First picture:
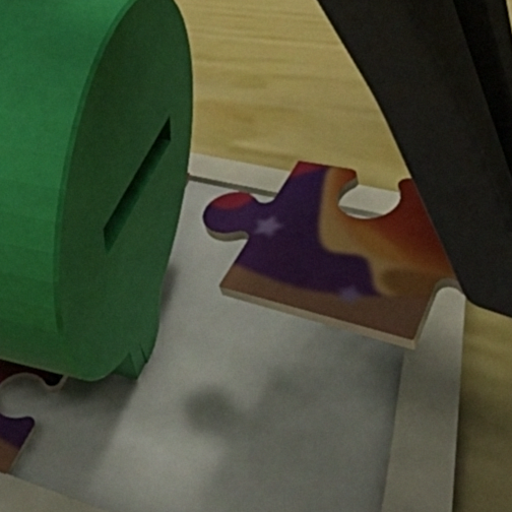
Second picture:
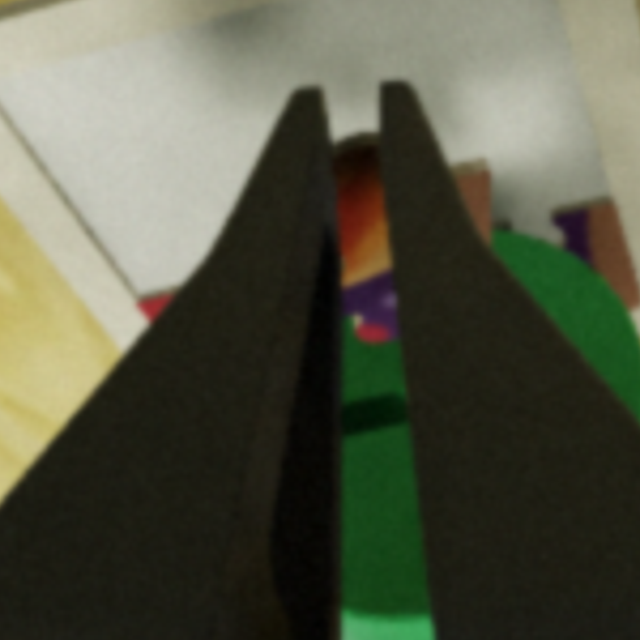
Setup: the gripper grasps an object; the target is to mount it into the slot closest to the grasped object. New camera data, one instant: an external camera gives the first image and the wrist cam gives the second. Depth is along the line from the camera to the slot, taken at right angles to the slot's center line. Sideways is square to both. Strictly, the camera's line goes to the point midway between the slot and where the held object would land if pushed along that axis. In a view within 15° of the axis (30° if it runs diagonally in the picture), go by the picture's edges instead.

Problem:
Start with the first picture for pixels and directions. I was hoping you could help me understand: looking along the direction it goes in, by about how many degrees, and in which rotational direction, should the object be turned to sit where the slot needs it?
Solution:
8° clockwise

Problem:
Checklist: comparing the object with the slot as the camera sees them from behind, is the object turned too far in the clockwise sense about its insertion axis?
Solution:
No

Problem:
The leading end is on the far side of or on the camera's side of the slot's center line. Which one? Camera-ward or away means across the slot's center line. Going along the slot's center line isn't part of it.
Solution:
Far side

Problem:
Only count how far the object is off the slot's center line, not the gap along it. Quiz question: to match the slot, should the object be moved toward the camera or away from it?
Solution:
Toward it
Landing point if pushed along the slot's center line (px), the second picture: [417, 377]

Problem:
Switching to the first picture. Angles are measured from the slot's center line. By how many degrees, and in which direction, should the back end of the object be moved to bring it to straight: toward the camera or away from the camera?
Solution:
19°, away from the camera

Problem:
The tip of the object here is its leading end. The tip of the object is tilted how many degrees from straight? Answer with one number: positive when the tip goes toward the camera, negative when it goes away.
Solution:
-19°
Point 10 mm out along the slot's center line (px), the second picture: [398, 366]
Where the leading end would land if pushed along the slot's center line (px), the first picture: [143, 199]
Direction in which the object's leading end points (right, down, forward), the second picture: [0.13, 0.54, 0.83]
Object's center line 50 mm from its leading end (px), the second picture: [358, 142]
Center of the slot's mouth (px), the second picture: [421, 402]
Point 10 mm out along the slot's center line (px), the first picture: [197, 189]
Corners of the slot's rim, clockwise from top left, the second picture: [317, 409], [529, 361], [534, 395], [317, 442]
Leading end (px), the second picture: [390, 334]
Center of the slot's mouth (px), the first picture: [140, 179]
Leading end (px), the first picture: [207, 210]
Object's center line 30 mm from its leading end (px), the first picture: [379, 247]

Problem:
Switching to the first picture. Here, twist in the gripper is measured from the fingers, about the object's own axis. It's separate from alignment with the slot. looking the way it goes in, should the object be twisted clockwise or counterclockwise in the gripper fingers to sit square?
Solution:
clockwise
